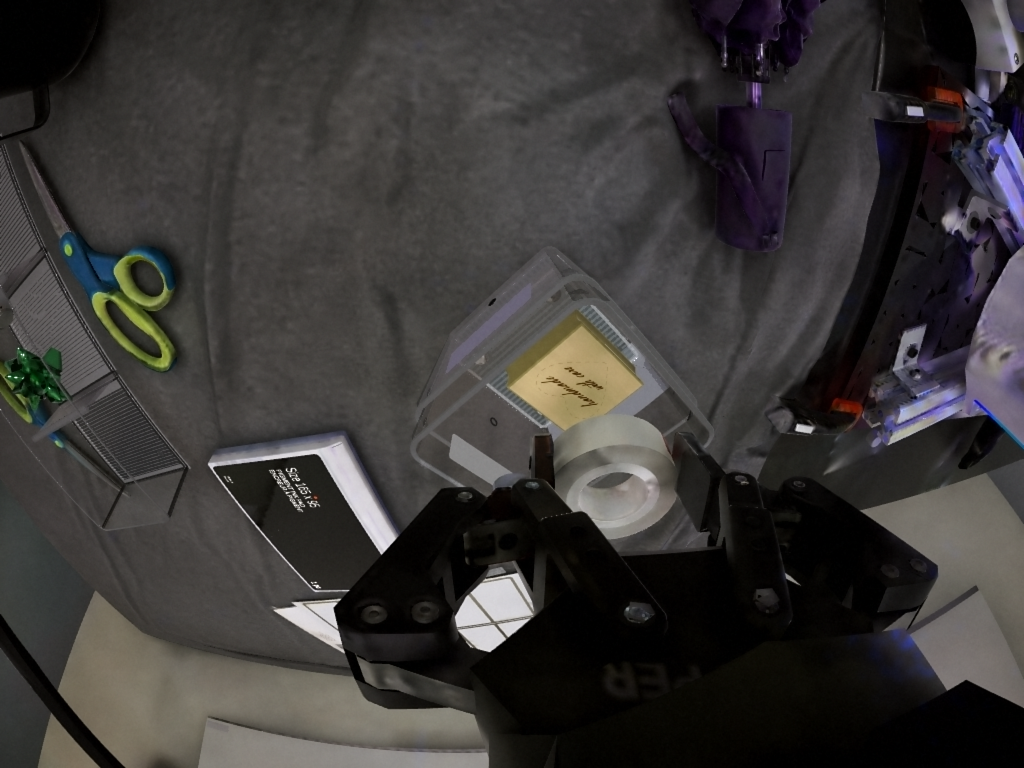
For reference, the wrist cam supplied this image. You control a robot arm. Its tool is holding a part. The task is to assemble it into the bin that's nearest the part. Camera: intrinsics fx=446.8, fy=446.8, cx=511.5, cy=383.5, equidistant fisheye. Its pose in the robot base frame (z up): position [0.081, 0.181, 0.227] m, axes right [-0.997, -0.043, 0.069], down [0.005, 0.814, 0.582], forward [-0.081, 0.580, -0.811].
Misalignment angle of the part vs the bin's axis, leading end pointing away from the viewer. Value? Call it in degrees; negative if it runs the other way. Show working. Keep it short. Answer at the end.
Leading end at [606, 464]
10 mm back along its center line: [610, 481]
If it were straight, that would be at [612, 482]
The difference has a component of 1.3 px toward the viewer
At about 1.55 px/mm, that's 1.3 / 1.55 = 0.8 mm
Its back end leans asin(0.8 / 10) = 5° that way, so its leading end points away from the viewer
So: 5
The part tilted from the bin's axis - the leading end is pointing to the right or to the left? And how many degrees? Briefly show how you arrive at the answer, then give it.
Leading end at [606, 464]
10 mm back along its center line: [610, 481]
If it were straight, that would be at [612, 482]
The difference has a component of 1.6 px to the left
At about 2.48 px/mm, that's 1.6 / 2.48 = 0.6 mm
Its back end leans asin(0.6 / 10) = 3° that way, so its leading end points to the right
So: 3° right
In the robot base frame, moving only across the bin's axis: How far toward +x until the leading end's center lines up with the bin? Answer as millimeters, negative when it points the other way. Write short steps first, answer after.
Move to the right ≈ -12.0 mm, along [-0.94, -0.34, 0.00]
Move away from the viewer ≈ -10.6 mm, along [-0.34, 0.94, 0.00]
x: -12.0 × -0.94 + -10.6 × -0.34 = 14.9 mm
So: 14.9
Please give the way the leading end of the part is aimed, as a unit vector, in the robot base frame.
[-0.09, 0.06, -0.99]
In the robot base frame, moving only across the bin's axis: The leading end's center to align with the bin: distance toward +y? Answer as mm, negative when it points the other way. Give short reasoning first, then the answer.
Move to the right ≈ -12.0 mm, along [-0.94, -0.34, 0.00]
Move away from the viewer ≈ -10.6 mm, along [-0.34, 0.94, 0.00]
y: -12.0 × -0.34 + -10.6 × 0.94 = -5.9 mm
So: -5.9
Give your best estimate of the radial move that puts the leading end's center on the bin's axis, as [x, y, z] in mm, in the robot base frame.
[14.9, -5.9, 0.0]
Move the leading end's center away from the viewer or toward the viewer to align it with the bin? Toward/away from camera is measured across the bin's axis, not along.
Toward
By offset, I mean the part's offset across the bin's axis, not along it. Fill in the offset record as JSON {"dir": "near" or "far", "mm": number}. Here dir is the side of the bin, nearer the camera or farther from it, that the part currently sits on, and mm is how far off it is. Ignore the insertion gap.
{"dir": "far", "mm": 10.6}
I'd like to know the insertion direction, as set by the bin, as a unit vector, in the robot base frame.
[0.00, 0.00, -1.00]
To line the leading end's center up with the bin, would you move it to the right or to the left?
Left
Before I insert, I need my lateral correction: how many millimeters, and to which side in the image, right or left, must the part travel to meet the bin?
12.0 mm, left
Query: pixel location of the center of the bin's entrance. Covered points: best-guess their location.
[571, 446]
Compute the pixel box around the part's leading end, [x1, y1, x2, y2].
[543, 413, 667, 507]
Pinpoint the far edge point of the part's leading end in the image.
[616, 505]
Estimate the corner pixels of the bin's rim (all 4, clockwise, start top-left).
[407, 451], [591, 296], [715, 437], [556, 539]
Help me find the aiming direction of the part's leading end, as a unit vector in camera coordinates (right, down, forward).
[0.02, -0.53, 0.85]
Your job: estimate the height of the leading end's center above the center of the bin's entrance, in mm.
5.7
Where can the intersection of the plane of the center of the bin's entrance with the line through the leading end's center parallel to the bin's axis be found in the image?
[603, 455]
